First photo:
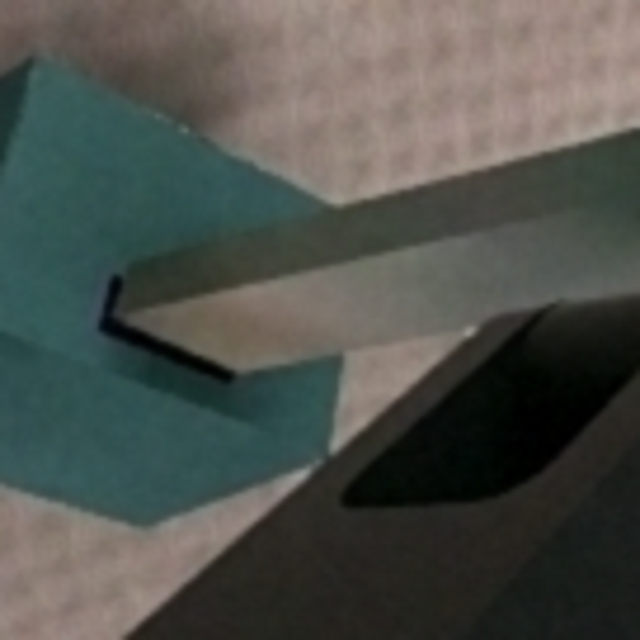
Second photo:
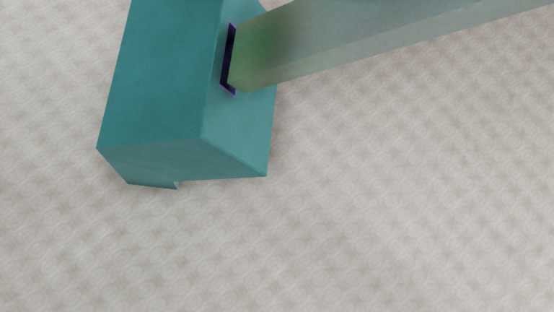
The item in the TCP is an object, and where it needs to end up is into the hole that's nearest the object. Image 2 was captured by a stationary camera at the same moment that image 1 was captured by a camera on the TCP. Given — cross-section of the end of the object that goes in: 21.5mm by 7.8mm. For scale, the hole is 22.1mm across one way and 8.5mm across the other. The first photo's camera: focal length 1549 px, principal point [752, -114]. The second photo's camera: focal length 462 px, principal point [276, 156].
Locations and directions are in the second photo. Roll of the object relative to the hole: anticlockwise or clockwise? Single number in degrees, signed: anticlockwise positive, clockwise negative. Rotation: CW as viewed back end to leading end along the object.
-1
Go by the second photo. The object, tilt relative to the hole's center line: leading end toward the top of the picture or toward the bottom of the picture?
down
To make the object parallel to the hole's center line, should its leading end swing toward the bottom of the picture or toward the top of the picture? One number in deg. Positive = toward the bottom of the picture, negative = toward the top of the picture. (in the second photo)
-6
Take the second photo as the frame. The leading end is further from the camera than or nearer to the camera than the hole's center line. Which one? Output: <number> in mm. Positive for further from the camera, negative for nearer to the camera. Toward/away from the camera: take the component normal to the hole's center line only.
1
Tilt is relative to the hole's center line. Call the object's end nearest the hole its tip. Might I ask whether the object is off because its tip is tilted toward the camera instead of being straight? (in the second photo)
No
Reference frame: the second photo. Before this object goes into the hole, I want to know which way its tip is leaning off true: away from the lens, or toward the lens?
Away from the lens
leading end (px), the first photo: [186, 318]
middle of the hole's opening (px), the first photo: [172, 330]
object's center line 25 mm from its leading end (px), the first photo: [301, 292]
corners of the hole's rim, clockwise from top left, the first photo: [111, 272], [242, 328], [231, 385], [96, 332]
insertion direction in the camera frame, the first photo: [-0.80, 0.41, 0.43]
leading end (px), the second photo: [240, 58]
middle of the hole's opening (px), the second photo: [232, 58]
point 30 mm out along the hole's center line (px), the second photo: [317, 41]
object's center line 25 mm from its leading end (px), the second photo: [303, 36]
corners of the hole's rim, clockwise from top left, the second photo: [229, 22], [243, 36], [234, 95], [219, 83]
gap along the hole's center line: 3 mm
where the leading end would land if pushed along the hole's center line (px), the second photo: [233, 60]
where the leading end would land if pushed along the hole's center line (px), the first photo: [174, 324]
